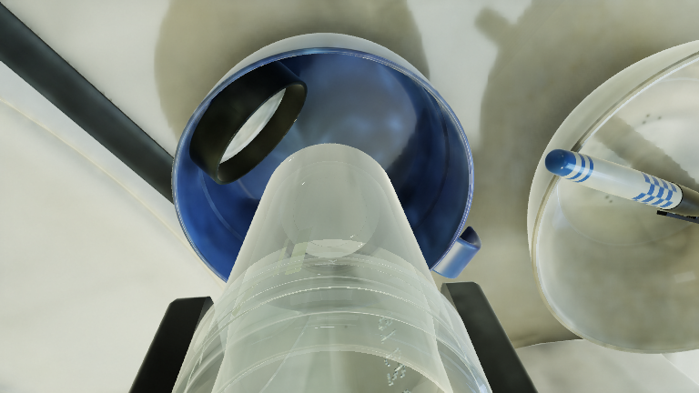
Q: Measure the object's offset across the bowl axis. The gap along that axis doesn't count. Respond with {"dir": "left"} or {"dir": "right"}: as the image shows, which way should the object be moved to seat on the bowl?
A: {"dir": "left"}
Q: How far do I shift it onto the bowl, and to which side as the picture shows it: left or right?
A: 1.4 mm to the left
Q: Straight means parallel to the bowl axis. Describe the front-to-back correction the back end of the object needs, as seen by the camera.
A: Leaning away from the camera
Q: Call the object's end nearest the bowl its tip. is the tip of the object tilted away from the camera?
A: yes
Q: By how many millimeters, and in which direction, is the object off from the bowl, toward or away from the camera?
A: 6.7 mm toward the camera
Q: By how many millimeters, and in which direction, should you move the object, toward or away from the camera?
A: 6.7 mm away from the camera
